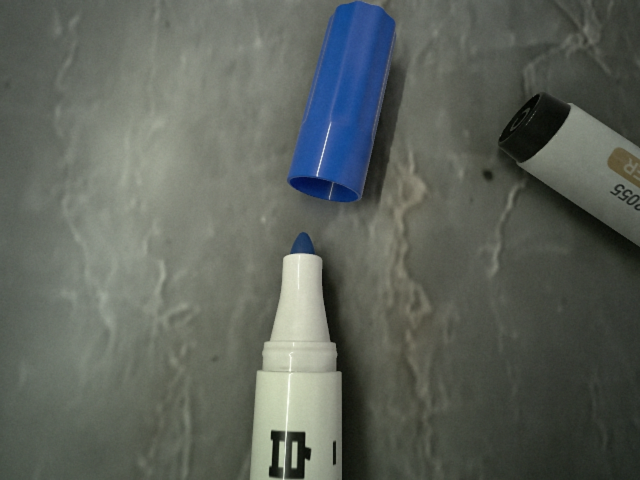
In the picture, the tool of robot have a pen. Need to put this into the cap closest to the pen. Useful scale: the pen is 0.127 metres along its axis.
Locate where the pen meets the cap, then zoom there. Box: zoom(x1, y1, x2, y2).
zoom(150, 90, 460, 400)
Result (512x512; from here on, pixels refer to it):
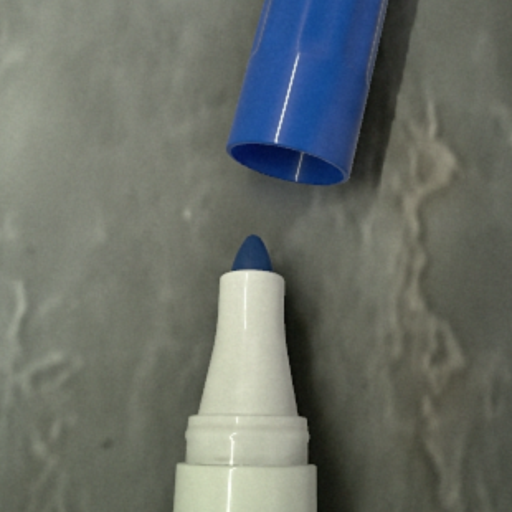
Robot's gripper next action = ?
Tilt the pen's rear end 11.5° left and 10.2° to the far side, pivoting on its leading end. Then guide it straight in.
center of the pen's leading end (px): [253, 235]
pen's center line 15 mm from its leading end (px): [249, 373]
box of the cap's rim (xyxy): [234, 144, 341, 183]
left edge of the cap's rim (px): [232, 152]
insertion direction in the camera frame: [0.23, -0.96, 0.14]
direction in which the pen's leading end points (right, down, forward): [0.02, -0.95, 0.30]
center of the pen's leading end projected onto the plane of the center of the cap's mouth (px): [271, 161]
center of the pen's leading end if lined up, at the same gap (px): [269, 238]
